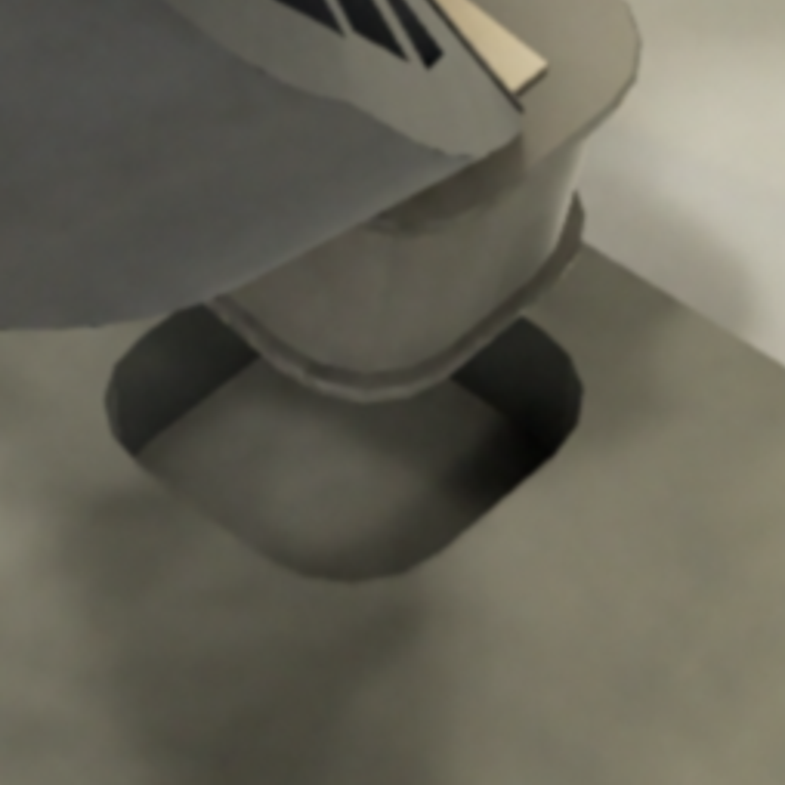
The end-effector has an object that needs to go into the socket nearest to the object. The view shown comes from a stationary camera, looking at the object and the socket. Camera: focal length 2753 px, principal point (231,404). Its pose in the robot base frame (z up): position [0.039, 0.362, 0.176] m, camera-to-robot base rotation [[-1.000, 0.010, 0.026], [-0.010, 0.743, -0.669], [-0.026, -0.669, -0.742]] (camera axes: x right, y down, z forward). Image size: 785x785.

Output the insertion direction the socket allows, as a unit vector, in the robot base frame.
[0.00, 0.00, -1.00]

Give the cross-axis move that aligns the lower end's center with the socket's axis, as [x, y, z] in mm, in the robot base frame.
[0.8, -5.4, 0.0]

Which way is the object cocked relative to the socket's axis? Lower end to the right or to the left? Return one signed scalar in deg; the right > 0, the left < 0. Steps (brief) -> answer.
Lower end at (357,213)
10 mm back along its center line: (375,123)
If it were straight, that would be at (358,104)
The difference has a component of 17.9 px to the right
At about 15.1 px/mm, that's 17.9 / 15.1 = 1.2 mm
Its upper end leans asin(1.2 / 10) = 7° that way, so its lower end points to the left
So: -7

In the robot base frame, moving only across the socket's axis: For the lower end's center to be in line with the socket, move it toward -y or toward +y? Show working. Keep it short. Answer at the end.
Move to the right ≈ -0.9 mm, along [-1.00, 0.02, 0.00]
Move further from the camera ≈ 5.4 mm, along [-0.02, -1.00, 0.00]
y: -0.9 × 0.02 + 5.4 × -1.0 = -5.4 mm
So: -y

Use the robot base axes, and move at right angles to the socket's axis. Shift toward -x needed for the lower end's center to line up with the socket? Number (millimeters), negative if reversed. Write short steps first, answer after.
Move to the right ≈ -0.9 mm, along [-1.00, 0.02, 0.00]
Move further from the camera ≈ 5.4 mm, along [-0.02, -1.00, 0.00]
x: -0.9 × -1.0 + 5.4 × -0.02 = 0.8 mm
So: -0.8

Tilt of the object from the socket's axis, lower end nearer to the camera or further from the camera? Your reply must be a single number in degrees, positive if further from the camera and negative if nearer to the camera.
9

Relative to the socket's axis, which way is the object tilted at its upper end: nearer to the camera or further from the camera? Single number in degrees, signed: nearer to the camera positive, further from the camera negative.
9

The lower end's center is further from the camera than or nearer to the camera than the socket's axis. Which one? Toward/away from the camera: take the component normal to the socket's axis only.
nearer

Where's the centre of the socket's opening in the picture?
(343,394)

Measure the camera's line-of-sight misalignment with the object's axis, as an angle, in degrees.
37

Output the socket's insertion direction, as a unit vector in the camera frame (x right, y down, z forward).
[0.03, 0.67, 0.74]

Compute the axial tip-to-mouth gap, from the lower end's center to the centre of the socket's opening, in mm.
24.6

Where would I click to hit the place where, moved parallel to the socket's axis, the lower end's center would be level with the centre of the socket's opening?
(354,447)

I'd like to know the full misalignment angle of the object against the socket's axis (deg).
12
